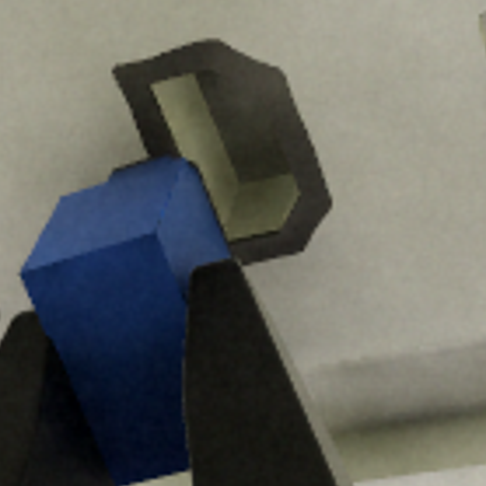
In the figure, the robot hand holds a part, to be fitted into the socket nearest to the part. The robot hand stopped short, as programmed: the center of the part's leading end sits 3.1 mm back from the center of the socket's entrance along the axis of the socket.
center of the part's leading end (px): (182, 234)
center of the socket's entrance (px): (231, 157)
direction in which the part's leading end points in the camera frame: [0.19, -0.45, 0.87]
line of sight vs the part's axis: 25.3°
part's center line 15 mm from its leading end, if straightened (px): (145, 328)
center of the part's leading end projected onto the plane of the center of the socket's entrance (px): (189, 217)
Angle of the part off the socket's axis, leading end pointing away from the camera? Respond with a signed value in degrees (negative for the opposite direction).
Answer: 10.9
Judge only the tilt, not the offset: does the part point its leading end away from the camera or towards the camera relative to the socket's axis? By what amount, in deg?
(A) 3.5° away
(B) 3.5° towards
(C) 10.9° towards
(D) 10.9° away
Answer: D
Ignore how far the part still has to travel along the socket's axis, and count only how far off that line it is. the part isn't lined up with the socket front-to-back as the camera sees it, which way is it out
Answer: back, away from the camera
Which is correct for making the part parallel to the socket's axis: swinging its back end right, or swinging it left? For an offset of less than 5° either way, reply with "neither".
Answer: neither
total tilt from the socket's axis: 10.9°
